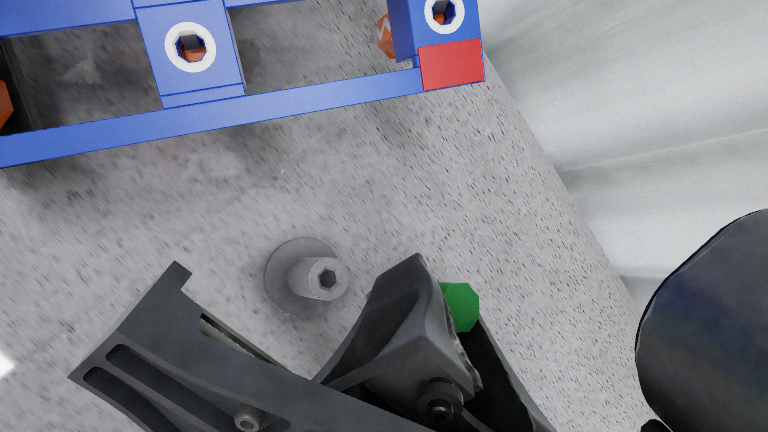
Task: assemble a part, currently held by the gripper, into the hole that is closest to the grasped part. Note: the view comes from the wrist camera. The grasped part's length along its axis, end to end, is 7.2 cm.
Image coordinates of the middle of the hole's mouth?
(329, 278)

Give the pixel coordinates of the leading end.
(368, 296)

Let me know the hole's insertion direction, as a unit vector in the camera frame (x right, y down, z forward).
[-0.50, 0.09, 0.86]

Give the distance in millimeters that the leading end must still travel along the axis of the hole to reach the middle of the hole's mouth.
25.8 mm

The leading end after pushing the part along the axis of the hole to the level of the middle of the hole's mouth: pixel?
(344, 293)

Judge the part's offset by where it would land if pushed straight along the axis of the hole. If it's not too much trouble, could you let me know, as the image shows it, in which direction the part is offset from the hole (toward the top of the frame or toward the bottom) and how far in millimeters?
Toward the bottom of the frame, 6.3 mm

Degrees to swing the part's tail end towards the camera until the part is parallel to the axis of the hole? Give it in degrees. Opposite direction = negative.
-4

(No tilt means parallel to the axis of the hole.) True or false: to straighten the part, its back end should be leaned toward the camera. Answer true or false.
false

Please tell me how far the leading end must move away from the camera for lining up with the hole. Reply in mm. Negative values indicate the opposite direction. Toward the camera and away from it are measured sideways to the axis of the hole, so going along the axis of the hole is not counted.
-9.6

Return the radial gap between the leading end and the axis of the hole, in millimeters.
11.5 mm
